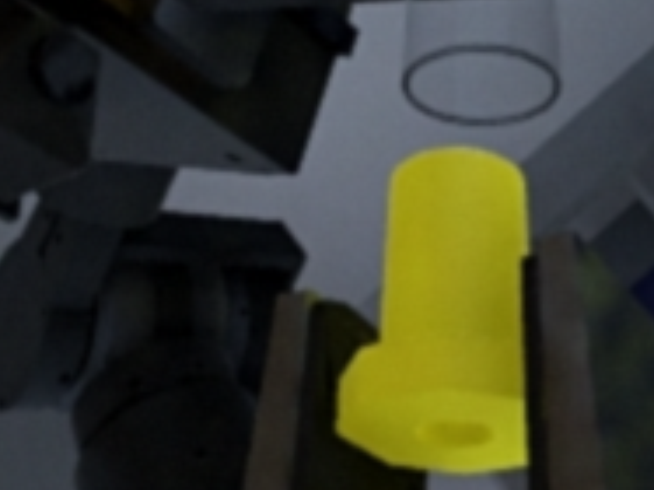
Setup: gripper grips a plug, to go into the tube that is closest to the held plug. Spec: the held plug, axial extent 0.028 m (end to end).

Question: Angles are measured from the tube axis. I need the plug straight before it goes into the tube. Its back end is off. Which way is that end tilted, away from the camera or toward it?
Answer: Toward the camera.
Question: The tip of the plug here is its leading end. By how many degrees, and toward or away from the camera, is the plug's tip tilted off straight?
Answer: 6 degrees, away from the camera.
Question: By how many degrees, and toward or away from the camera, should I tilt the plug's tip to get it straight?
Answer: 6 degrees, toward the camera.
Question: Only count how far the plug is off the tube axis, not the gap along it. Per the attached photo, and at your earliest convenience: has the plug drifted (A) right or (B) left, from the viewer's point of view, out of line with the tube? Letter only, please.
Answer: B
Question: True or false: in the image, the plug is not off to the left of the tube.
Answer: False
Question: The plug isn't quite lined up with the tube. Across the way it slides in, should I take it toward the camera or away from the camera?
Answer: toward
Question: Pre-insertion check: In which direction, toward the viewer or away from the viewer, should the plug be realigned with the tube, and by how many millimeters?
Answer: Toward the viewer, 8.7 mm
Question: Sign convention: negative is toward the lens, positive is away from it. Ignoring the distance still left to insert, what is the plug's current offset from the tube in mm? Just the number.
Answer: 8.7
